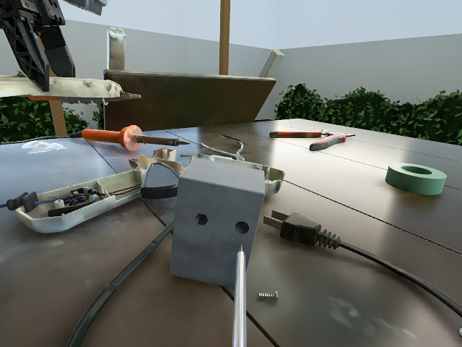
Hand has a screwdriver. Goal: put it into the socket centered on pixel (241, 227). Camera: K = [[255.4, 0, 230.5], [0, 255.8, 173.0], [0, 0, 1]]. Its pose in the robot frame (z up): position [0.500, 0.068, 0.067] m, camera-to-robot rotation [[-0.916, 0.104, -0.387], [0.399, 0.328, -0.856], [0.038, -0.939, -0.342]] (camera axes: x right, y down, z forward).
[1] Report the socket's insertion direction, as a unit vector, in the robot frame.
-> [-0.50, -0.87, 0.00]
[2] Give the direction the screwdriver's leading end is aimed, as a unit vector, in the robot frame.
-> [-0.44, -0.90, 0.02]
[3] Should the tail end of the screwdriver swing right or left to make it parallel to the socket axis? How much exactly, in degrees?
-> left, 4°
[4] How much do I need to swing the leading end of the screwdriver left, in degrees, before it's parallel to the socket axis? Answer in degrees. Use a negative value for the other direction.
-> -4
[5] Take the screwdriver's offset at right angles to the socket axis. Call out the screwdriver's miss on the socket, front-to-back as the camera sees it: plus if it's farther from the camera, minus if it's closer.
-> +8 mm
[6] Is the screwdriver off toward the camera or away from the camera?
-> away from the camera
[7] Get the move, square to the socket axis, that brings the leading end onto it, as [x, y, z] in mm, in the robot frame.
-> [0.2, -0.1, 8.0]
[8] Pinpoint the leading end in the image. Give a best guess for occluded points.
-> (241, 245)
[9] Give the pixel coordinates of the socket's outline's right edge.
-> (249, 228)
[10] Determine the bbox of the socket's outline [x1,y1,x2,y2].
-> [234, 221, 249, 234]
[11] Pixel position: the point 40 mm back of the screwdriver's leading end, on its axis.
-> (240, 319)
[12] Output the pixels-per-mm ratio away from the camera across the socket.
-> 1.8
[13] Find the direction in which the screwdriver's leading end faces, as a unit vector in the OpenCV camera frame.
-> [0.04, -0.36, 0.93]
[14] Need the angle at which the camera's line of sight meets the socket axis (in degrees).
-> 32°
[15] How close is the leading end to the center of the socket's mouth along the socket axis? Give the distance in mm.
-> 3 mm
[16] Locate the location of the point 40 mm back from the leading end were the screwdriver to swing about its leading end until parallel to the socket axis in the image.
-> (232, 317)
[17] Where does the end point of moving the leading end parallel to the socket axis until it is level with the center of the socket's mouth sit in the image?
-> (241, 242)
